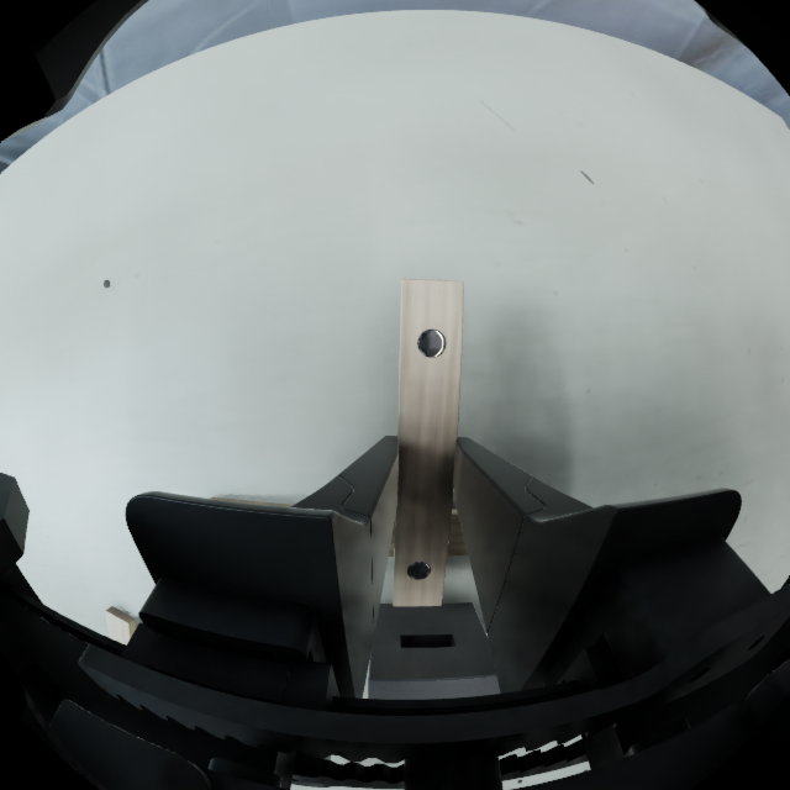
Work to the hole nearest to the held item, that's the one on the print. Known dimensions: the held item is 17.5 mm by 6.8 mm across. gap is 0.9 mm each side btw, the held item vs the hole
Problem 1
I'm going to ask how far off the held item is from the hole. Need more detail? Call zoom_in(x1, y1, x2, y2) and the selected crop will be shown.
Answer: zoom_in(310, 390, 630, 710)
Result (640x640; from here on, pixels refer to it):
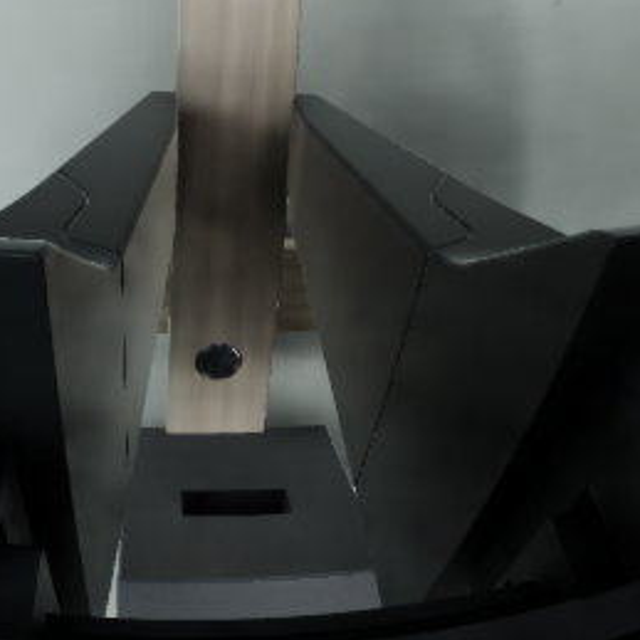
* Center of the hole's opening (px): (235, 502)
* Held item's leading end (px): (214, 422)
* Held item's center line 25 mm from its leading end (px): (221, 314)
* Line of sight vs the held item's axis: 48°
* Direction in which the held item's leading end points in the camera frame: [-0.02, 0.99, 0.17]
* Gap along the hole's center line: 13 mm
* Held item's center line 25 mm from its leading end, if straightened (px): (220, 299)
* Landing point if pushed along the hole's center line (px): (211, 477)

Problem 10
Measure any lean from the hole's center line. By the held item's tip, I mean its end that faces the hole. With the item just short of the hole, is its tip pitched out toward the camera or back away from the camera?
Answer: Back away from the camera

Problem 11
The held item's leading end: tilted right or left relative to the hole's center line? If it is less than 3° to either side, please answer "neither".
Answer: neither

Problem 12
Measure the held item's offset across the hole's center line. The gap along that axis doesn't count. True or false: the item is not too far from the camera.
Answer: False

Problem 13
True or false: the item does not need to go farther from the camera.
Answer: True
